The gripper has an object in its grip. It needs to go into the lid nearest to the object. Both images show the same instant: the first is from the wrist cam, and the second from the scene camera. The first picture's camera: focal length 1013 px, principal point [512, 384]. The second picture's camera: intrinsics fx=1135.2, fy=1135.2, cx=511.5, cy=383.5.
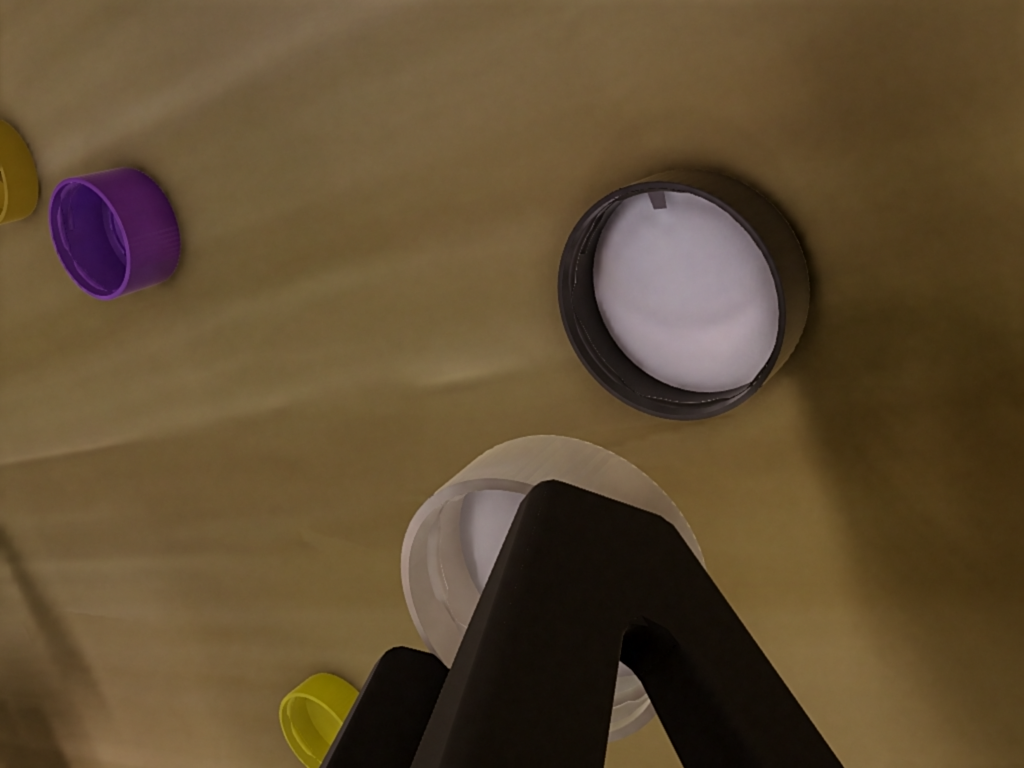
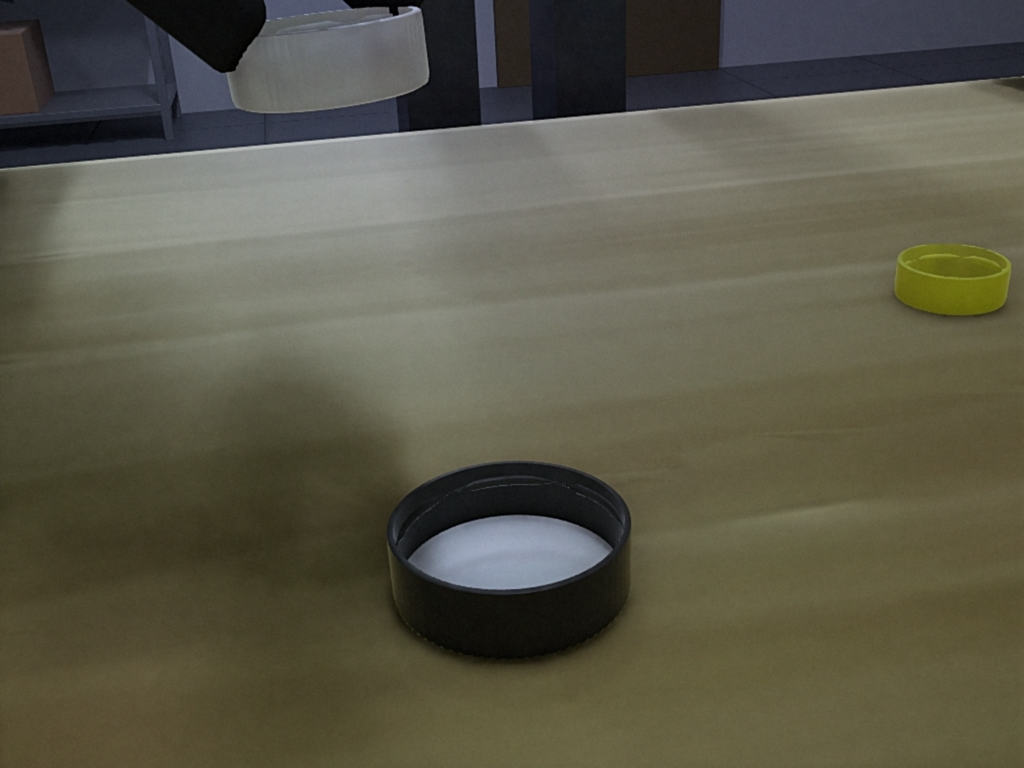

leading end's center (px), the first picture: [576, 560]
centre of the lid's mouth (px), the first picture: [663, 305]
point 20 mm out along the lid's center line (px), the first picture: [610, 340]
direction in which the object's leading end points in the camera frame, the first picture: [0.48, -0.38, 0.79]
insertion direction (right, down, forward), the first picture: [0.54, -0.34, 0.77]
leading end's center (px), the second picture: [332, 94]
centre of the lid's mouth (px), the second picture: [508, 520]
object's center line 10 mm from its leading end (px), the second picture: [321, 26]
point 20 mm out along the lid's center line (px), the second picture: [503, 420]
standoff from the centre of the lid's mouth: 74 mm
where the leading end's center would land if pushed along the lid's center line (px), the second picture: [379, 506]
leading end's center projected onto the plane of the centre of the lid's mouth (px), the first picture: [800, 344]
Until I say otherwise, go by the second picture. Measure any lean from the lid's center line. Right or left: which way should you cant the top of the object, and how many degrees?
Right, 3 degrees
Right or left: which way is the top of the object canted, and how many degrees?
Left, 3 degrees
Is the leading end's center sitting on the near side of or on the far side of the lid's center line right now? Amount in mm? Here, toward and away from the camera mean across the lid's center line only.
9 mm to the far side
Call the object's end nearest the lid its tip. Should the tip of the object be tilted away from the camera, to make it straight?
Yes
